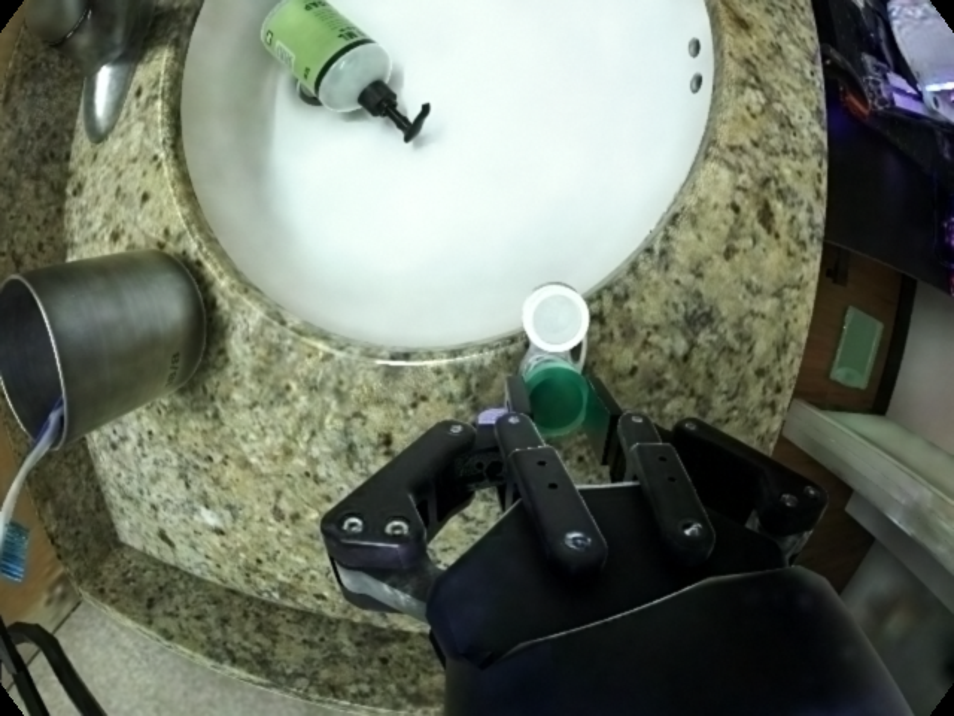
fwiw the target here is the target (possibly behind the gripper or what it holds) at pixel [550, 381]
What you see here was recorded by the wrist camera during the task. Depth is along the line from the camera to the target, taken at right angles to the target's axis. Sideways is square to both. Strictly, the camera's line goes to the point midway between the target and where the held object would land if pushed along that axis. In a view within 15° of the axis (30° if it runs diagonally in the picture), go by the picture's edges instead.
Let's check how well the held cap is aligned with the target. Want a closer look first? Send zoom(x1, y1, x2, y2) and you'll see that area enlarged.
zoom(460, 290, 610, 440)
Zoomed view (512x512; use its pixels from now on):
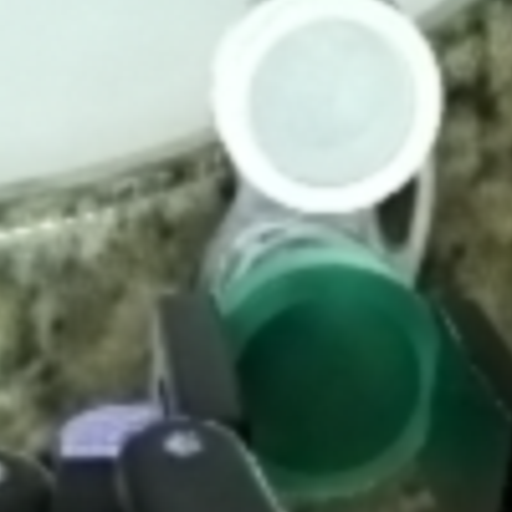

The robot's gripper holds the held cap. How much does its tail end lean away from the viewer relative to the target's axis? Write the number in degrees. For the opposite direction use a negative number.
0

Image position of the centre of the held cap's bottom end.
[314, 361]

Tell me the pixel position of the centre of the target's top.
[308, 313]

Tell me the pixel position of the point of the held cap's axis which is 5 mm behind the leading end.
[321, 375]

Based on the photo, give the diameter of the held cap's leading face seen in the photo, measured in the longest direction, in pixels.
241 px

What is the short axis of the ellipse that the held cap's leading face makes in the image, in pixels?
219 px

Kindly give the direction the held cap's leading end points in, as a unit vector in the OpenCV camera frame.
[0.01, -0.26, 0.96]

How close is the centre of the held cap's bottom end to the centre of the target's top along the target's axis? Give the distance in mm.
20 mm

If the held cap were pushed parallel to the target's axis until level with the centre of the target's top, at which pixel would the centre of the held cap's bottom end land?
[289, 311]

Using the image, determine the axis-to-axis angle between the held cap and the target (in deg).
0°
